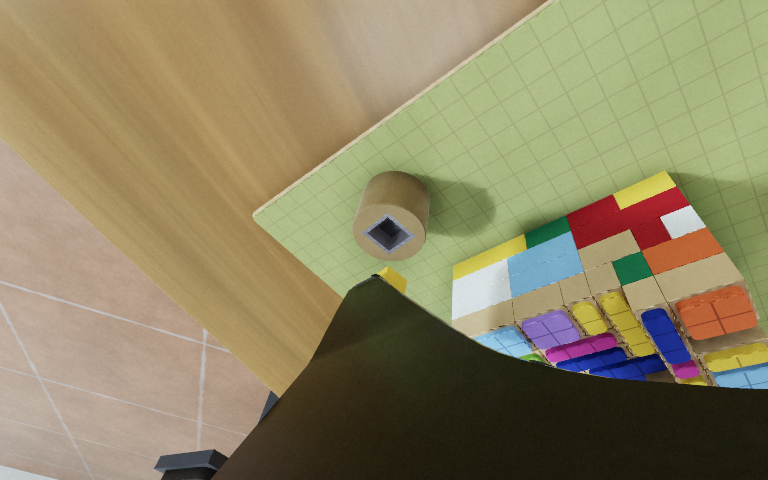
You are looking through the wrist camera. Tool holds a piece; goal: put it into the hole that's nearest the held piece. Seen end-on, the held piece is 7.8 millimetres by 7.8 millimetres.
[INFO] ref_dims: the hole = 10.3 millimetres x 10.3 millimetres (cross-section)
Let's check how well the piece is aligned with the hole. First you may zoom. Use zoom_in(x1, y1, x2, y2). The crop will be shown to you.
zoom_in(320, 170, 460, 310)
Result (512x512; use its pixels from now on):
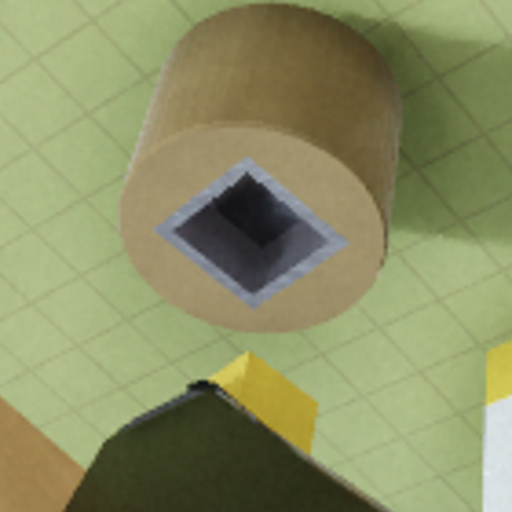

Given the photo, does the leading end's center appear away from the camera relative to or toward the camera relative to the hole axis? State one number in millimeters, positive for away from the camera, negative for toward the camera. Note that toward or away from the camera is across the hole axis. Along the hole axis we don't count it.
2

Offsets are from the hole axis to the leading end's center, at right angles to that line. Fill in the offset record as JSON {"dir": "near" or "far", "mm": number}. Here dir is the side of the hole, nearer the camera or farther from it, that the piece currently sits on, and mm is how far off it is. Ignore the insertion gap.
{"dir": "far", "mm": 2}

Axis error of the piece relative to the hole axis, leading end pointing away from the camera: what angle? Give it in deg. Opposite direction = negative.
0

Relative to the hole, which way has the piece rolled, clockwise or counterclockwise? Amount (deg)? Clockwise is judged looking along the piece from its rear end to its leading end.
1° counterclockwise

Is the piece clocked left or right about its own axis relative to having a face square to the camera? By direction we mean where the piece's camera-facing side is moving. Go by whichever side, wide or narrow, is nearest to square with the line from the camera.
right

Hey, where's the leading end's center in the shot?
(252, 397)

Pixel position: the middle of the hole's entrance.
(250, 236)

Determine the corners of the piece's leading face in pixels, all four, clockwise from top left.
(187, 393), (249, 350), (318, 402), (256, 442)

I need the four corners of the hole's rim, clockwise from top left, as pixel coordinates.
(171, 230), (247, 172), (330, 241), (252, 295)

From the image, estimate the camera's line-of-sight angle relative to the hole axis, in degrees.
41

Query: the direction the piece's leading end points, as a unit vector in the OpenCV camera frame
[0.16, -0.65, 0.74]

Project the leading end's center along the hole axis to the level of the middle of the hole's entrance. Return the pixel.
(279, 261)
